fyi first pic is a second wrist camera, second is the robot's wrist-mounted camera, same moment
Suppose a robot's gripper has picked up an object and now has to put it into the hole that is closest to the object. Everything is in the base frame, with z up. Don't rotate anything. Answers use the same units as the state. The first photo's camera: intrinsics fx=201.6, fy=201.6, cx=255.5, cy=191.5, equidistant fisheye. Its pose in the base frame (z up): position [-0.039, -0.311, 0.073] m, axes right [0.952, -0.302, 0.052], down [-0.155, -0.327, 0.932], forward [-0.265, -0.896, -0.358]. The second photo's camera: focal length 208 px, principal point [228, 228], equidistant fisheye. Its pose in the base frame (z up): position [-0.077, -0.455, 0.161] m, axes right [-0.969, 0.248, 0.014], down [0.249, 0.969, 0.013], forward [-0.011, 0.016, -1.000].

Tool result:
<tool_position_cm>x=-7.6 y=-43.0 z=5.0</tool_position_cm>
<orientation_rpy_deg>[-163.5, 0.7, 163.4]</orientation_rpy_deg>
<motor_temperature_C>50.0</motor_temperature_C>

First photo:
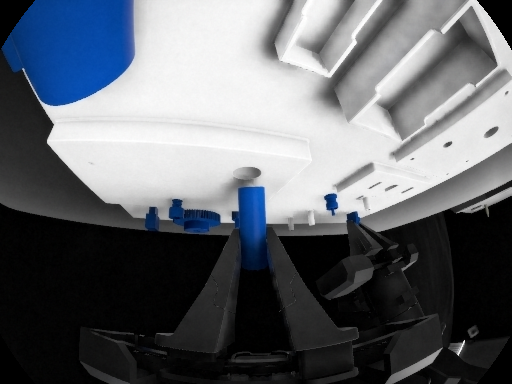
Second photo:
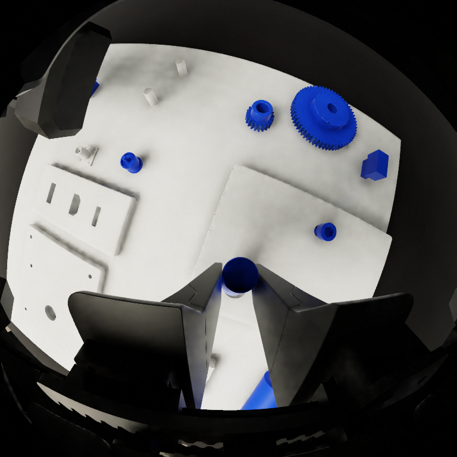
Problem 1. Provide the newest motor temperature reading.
50.0 C
